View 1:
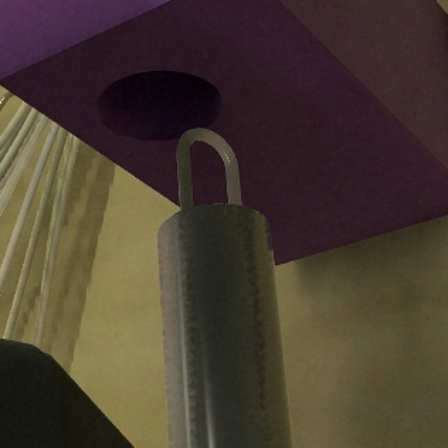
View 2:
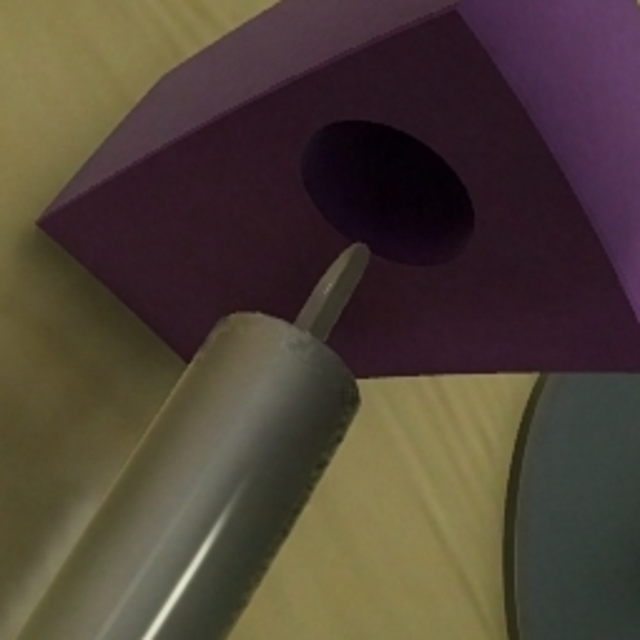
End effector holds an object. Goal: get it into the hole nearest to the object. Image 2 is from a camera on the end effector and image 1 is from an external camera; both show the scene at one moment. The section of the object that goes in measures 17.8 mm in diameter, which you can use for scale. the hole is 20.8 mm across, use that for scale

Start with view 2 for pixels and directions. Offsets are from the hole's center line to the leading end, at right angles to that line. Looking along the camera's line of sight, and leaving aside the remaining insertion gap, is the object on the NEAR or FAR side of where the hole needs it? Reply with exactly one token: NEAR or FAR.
FAR
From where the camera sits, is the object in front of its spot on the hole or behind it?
behind
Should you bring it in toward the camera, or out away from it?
In toward the camera
